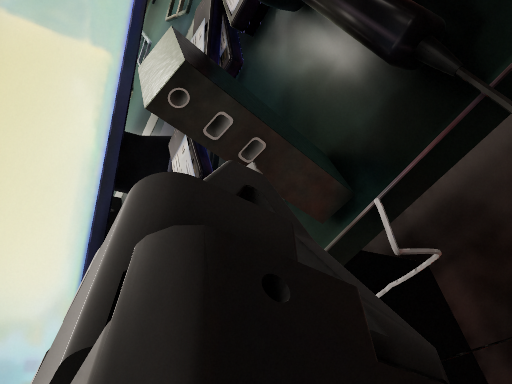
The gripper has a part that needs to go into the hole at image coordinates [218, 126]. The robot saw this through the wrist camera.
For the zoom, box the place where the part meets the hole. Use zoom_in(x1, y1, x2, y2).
zoom_in(180, 90, 280, 190)
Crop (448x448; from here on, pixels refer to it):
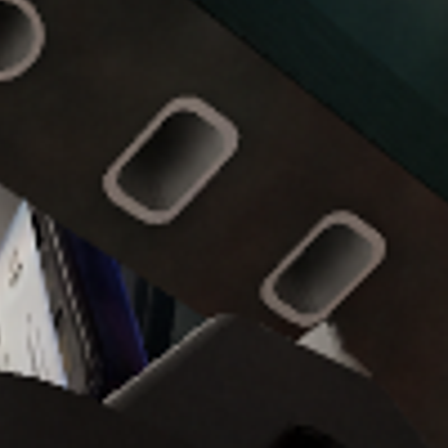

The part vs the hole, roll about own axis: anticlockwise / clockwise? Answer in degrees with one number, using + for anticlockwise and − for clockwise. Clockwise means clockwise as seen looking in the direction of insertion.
-9

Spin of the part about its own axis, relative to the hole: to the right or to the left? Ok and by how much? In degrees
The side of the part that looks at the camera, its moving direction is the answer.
9° right

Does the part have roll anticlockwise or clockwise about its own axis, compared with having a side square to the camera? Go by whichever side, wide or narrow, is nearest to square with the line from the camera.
anticlockwise

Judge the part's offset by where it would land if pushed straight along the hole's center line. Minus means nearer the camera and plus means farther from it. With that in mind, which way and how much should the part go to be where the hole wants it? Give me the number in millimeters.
-6.7 mm

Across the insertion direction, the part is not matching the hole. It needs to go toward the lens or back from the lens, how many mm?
Toward the lens, 6.7 mm.
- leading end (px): (301, 344)
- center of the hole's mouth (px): (171, 161)
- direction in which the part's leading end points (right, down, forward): [-0.21, -0.67, 0.71]

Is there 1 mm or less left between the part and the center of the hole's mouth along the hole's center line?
no
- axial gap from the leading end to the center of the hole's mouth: 22.5 mm
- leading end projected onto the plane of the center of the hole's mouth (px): (236, 203)
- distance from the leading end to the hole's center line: 7.7 mm
